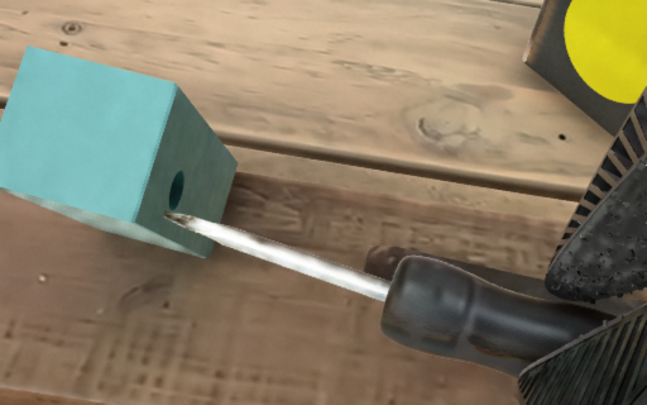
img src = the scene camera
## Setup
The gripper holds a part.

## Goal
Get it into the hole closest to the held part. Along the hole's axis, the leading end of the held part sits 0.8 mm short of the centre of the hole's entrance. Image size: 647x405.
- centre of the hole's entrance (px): (176,190)
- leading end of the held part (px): (164,214)
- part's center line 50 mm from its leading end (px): (378,289)
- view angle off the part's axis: 69 degrees
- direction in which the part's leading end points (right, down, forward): [-0.93, -0.31, 0.18]
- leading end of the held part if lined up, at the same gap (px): (179,191)
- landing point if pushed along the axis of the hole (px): (160,213)
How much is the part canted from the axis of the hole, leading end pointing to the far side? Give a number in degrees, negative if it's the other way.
+4
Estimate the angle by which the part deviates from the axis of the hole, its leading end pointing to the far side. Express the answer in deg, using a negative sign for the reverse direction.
+4
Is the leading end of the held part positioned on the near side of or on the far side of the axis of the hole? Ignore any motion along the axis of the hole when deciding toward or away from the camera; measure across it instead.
near side
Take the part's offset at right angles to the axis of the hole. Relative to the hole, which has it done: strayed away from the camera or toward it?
toward
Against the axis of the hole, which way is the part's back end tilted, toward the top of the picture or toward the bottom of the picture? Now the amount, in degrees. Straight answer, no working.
down, 4 degrees
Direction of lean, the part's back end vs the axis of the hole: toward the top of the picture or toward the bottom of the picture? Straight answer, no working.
down
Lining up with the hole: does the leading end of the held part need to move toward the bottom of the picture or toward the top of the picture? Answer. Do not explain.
up
